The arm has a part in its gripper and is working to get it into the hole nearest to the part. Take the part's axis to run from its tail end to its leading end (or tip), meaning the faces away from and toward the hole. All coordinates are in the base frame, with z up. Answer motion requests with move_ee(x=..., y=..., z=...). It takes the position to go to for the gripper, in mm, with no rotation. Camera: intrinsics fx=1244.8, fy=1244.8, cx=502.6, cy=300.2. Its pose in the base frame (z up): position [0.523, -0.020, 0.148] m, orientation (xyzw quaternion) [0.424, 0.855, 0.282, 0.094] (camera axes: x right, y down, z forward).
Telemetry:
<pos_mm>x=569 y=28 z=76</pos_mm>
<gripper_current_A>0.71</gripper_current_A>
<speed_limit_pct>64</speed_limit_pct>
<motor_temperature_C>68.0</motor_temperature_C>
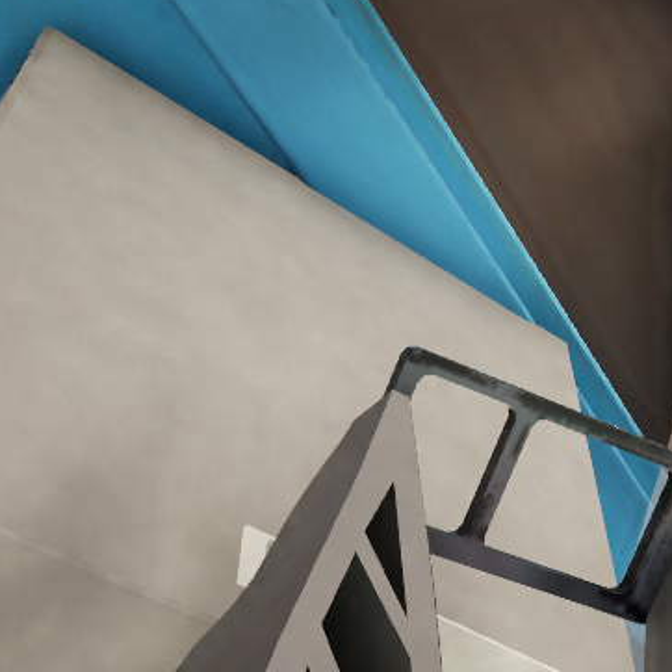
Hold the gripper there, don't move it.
move_ee(x=569, y=28, z=76)

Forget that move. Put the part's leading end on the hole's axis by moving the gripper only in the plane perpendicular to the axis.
move_ee(x=569, y=35, z=66)
